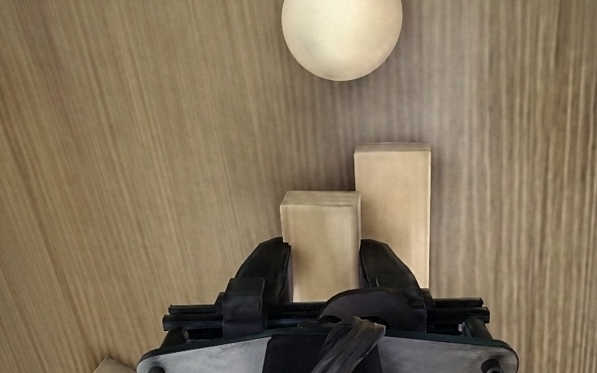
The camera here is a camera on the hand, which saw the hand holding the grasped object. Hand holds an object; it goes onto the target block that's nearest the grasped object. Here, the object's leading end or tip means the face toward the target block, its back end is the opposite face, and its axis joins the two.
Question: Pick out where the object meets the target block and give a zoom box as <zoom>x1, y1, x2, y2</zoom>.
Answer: <zoom>230, 33, 570, 373</zoom>
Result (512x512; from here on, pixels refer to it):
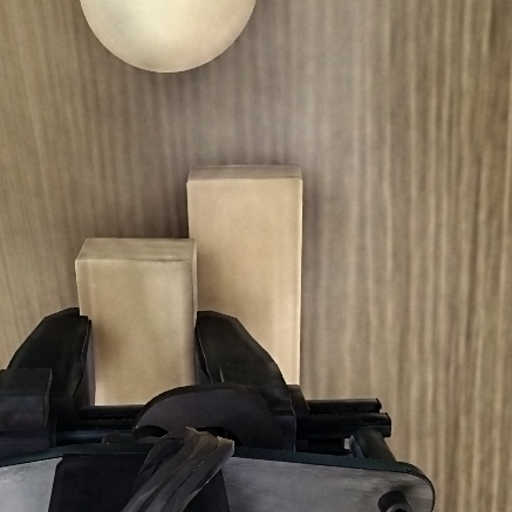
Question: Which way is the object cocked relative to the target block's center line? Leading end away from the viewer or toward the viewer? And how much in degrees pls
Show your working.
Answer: Leading end at [145, 335]
10 mm back along its center line: [141, 355]
If it were straight, that would be at [140, 354]
The difference has a component of 1.0 px away from the viewer
At about 3.22 px/mm, that's 1.0 / 3.22 = 0.3 mm
Its back end leans asin(0.3 / 10) = 2° that way, so its leading end points toward the viewer
Answer: 2 deg toward
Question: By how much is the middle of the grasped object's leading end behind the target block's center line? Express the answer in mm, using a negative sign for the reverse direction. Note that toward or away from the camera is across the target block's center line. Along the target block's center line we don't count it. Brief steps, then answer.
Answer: Leading end at [145, 335], target block at [245, 333]
Gap along the axis ≈ 6.2 mm
Pushed straight on, it lands at [148, 325]
Its miss has a component of 6.5 px away from the viewer
Scale that way ≈ 3.08 px/mm
Offset = 6.5 / 3.08 = 2.1 mm
Answer: 2.1
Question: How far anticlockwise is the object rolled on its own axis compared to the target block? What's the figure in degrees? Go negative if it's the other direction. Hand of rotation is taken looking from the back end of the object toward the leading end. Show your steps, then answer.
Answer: Across its leading end, its midline runs from [94, 334] to [198, 337]
Matched to the target block, that would run from [94, 334] to [198, 336]
So it's rolled about 1° clockwise
Answer: -1
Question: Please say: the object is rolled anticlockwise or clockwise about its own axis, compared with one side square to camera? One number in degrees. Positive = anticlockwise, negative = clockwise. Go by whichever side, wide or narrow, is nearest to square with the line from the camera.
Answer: 14
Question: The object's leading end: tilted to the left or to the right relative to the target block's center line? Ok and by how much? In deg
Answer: 1 deg left
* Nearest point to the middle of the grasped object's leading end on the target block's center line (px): [245, 344]
